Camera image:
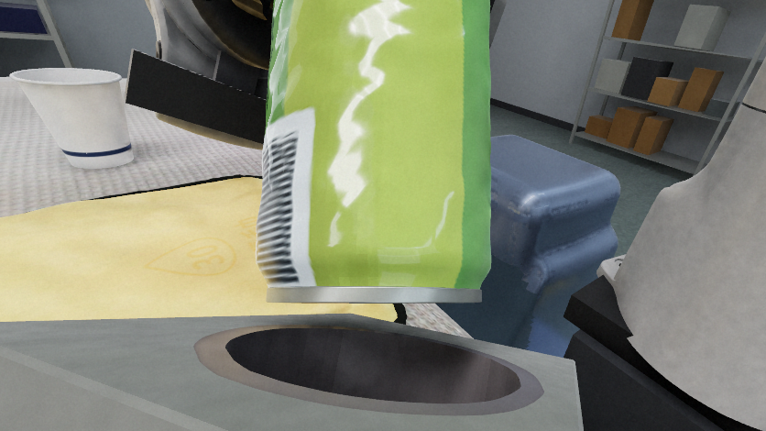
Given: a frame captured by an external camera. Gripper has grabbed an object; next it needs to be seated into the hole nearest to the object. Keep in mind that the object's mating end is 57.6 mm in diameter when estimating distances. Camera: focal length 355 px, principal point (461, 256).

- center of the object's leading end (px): (380, 302)
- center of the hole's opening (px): (385, 354)
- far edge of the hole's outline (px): (387, 333)
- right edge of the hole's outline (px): (513, 371)
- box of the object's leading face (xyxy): [265, 301, 481, 303]
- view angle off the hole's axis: 78°
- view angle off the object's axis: 89°
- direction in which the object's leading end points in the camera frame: [0.00, 0.99, -0.12]

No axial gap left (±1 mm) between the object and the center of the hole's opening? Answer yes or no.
no
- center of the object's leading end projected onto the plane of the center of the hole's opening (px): (373, 340)
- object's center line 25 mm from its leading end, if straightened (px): (398, 207)

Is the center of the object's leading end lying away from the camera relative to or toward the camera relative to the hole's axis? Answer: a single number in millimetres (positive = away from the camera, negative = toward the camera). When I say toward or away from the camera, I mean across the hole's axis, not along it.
14.8

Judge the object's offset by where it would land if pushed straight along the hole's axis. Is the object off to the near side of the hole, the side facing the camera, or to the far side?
far

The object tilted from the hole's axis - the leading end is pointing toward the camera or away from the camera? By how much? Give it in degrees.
3° toward

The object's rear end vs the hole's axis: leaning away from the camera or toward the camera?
away

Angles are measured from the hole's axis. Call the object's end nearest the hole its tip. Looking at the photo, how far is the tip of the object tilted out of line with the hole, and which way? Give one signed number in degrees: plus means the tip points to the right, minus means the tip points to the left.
9°

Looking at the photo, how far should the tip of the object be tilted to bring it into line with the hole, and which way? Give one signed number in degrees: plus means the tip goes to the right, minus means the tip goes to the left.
-9°
